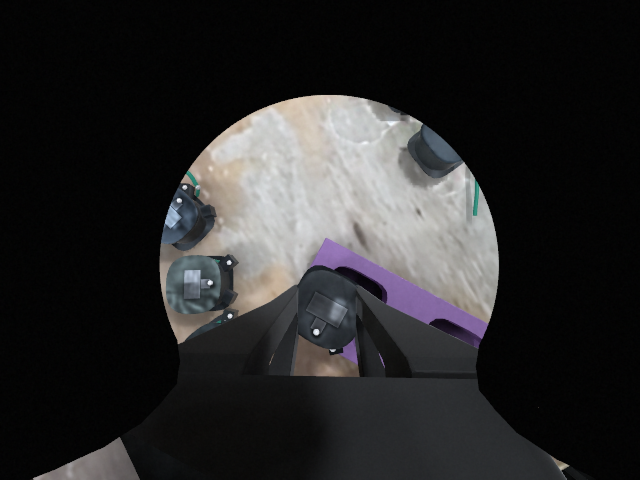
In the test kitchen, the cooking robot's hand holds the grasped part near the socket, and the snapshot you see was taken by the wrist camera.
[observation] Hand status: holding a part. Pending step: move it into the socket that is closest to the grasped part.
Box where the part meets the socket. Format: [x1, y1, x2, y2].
[240, 210, 440, 410]
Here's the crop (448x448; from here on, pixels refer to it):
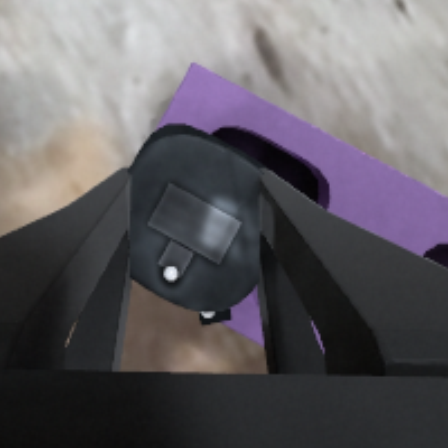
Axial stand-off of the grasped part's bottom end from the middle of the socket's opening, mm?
Can't tell exactly from nearly end-on: about 9 to 26 mm. A look from the side would help.
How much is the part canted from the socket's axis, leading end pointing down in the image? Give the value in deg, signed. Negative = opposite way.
-2
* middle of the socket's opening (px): x=245, y=211
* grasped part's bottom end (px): x=191, y=214
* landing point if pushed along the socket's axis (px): x=191, y=208
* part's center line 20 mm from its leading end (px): x=190, y=229
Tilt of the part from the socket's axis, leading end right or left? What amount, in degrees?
0°
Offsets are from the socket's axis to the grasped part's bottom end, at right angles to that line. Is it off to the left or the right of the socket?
left
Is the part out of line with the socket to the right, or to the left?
left
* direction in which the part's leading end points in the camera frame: [0.03, 0.10, 1.00]
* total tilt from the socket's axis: 2°
